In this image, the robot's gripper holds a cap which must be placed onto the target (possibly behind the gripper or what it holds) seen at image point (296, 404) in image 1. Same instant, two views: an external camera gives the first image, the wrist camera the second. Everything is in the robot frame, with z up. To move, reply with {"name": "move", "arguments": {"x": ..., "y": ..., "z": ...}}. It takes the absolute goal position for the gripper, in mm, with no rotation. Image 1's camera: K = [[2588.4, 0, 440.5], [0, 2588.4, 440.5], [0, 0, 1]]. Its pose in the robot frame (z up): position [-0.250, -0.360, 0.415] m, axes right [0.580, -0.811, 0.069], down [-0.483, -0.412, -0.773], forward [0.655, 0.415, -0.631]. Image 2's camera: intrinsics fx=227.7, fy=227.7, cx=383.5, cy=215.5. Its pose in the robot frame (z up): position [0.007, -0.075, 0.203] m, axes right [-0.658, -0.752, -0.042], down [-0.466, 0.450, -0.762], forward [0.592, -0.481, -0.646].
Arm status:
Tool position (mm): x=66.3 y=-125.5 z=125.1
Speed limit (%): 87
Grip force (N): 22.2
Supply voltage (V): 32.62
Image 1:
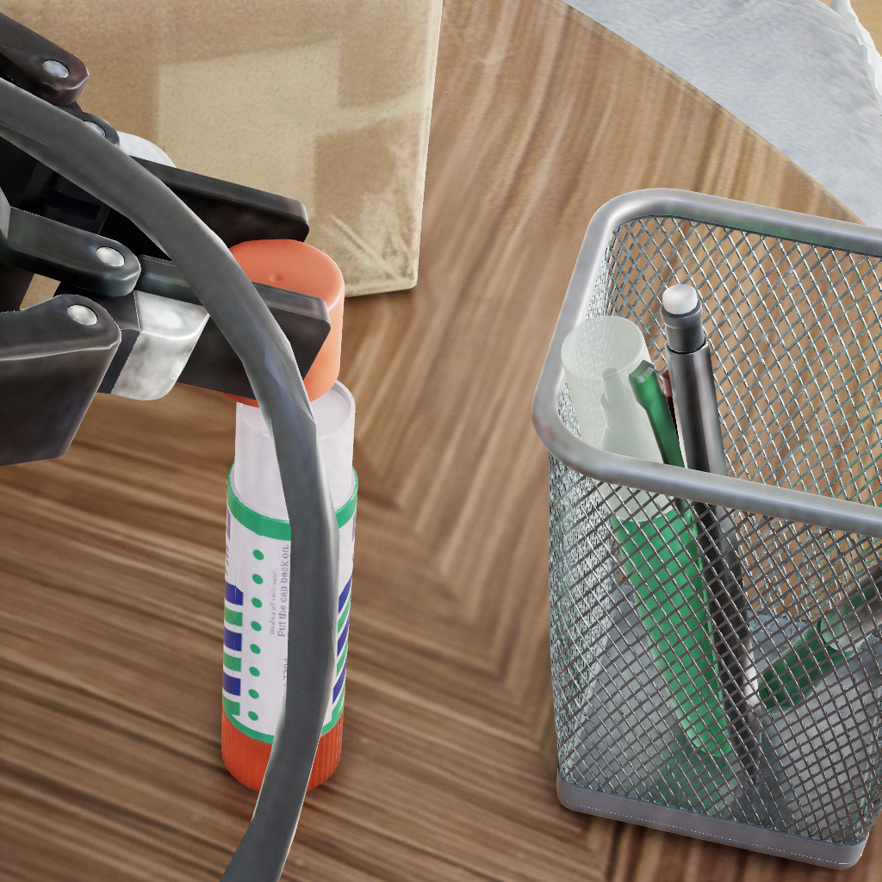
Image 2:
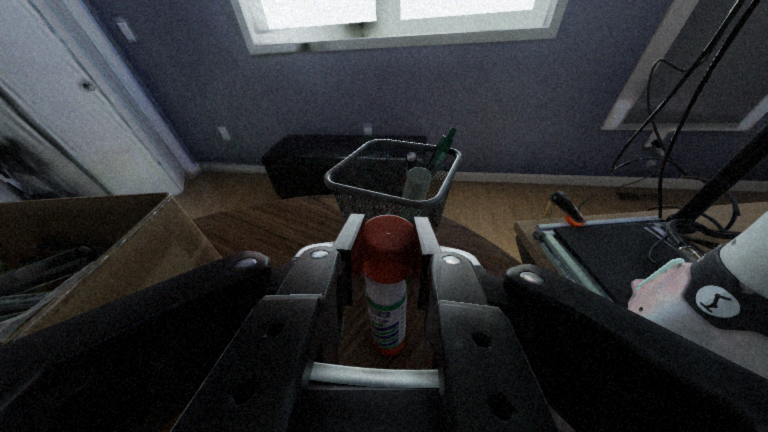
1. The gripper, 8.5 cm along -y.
{"name": "move", "arguments": {"x": 66.3, "y": -210.5, "z": 125.1}}
